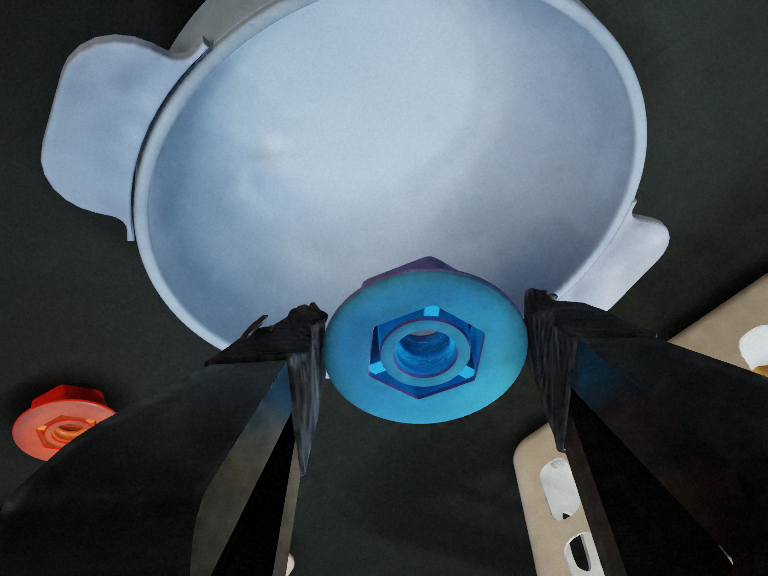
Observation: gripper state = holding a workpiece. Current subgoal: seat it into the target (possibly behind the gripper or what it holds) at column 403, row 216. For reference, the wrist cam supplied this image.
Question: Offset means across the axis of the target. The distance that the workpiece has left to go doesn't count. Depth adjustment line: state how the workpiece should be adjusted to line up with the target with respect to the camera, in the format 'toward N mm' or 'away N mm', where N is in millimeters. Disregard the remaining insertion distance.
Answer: away 9.8 mm
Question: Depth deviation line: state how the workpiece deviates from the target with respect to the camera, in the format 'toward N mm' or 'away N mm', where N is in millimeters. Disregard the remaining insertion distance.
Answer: toward 9.8 mm
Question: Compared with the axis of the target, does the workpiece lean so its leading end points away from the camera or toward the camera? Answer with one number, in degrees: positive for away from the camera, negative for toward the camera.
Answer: 11
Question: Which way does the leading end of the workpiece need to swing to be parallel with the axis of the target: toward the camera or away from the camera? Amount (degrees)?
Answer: 11° toward
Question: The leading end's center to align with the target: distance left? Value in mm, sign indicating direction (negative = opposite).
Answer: -3.1
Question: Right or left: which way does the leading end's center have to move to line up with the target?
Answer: right
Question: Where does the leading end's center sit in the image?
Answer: [421, 312]
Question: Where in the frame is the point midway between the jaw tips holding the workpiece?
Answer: [424, 311]
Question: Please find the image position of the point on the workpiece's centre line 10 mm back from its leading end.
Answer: [424, 347]
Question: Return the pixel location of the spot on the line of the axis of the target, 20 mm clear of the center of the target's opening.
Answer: [424, 275]
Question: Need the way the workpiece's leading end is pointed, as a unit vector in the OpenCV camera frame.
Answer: [-0.03, -0.61, 0.79]
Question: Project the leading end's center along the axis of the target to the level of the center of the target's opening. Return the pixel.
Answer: [379, 190]
